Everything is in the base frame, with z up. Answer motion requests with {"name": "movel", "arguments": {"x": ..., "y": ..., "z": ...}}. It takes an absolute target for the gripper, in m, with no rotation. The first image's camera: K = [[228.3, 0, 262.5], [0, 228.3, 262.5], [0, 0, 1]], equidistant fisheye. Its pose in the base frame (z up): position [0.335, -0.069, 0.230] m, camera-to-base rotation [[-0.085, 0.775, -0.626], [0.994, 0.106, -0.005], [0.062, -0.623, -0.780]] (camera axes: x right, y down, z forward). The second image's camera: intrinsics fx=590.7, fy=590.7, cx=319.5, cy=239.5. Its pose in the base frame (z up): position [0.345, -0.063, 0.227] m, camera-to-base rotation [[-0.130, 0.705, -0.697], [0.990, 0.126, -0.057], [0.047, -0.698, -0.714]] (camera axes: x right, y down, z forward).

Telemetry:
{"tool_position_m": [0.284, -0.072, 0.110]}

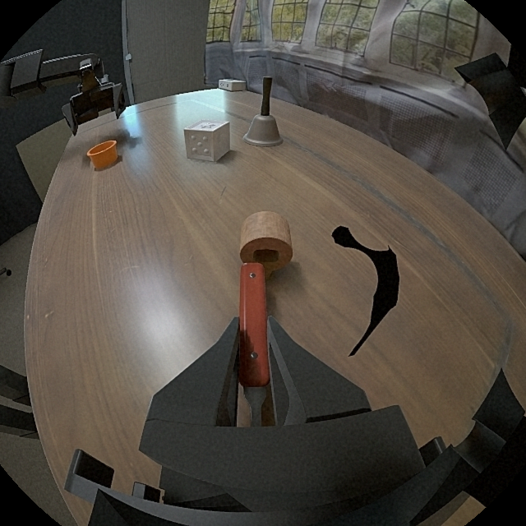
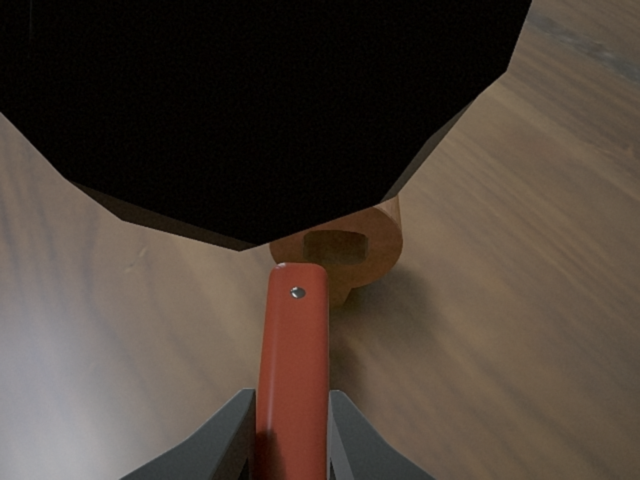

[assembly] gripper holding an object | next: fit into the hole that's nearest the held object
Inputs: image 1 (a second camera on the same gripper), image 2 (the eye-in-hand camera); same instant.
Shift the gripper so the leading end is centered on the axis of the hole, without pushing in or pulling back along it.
{"name": "movel", "arguments": {"x": 0.283, "y": -0.062, "z": 0.114}}
